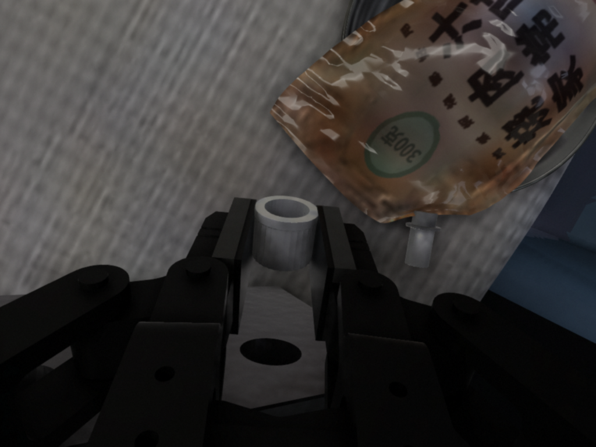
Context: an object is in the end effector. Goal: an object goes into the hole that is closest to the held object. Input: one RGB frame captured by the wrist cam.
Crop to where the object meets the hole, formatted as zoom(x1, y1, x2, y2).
zoom(130, 100, 410, 380)
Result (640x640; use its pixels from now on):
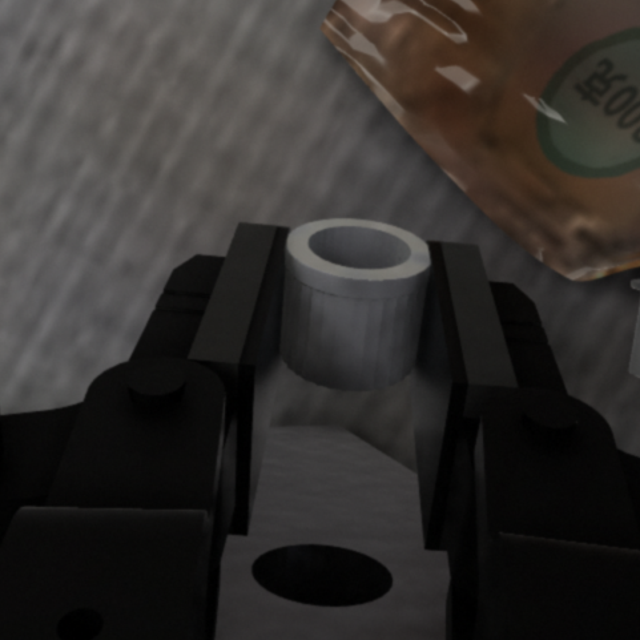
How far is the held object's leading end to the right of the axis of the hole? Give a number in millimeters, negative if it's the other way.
0
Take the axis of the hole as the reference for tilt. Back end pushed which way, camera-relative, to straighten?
Away from the camera.
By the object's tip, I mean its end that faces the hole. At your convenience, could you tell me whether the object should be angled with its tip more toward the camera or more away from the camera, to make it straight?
Toward
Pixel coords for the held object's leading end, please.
(347, 356)
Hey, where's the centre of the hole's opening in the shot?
(322, 573)
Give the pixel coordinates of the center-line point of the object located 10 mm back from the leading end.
(354, 291)
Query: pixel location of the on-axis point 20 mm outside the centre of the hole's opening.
(338, 435)
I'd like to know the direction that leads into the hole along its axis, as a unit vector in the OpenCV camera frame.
[-0.11, 0.99, 0.10]
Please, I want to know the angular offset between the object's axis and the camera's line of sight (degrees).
59°
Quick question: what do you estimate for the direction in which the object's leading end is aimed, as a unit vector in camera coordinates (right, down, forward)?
[-0.11, 0.89, 0.44]
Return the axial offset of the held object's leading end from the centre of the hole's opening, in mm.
31 mm
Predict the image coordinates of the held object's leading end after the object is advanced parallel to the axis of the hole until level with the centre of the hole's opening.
(323, 573)
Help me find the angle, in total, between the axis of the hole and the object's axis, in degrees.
20°
